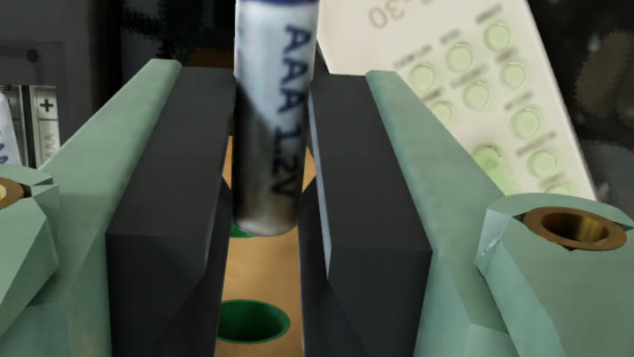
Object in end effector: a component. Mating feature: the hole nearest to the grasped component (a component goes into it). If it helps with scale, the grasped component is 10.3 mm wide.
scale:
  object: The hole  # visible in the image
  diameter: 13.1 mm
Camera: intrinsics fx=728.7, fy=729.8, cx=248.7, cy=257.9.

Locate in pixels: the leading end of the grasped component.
(264, 221)
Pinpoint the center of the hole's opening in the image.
(244, 320)
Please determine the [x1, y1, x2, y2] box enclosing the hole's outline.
[202, 301, 285, 341]
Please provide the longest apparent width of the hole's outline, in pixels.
83 px
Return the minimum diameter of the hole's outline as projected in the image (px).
40 px
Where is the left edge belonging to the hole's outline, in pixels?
(202, 318)
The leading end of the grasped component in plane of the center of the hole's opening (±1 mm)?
no
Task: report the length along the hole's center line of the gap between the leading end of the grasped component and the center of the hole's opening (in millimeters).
16.6 mm
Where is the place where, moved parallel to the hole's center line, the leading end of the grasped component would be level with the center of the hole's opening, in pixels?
(259, 319)
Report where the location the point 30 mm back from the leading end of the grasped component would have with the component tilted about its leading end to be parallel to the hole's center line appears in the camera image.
(276, 8)
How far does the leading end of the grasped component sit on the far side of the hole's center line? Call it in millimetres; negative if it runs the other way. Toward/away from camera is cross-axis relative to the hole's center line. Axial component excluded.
+0.5
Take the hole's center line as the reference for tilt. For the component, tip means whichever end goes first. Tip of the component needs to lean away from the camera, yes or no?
No
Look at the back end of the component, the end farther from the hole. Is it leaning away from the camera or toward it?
Toward it
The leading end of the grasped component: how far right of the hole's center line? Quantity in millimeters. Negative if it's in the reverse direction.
+2.4
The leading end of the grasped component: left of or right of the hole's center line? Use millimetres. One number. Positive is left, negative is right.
-2.4
